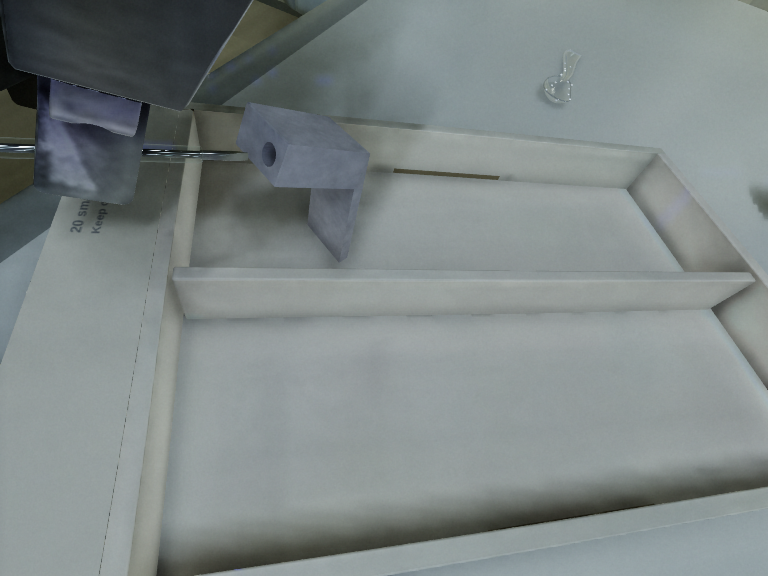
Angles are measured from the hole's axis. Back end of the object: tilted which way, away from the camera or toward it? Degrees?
Away from the camera, 20.1°
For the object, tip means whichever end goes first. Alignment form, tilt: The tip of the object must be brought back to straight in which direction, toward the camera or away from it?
The tip must be brought back 20.1° away from the camera.
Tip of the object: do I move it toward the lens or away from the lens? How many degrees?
Away from the lens, 20.1°
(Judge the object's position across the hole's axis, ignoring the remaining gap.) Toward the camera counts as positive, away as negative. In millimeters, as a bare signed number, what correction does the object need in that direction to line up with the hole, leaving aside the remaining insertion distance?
5
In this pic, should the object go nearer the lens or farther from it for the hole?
Nearer
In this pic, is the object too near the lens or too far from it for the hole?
Too far
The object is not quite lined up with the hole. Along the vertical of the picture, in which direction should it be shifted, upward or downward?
Upward
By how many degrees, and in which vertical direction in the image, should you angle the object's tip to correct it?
2.8° down
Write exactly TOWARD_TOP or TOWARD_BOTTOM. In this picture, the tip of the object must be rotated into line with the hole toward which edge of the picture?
TOWARD_BOTTOM
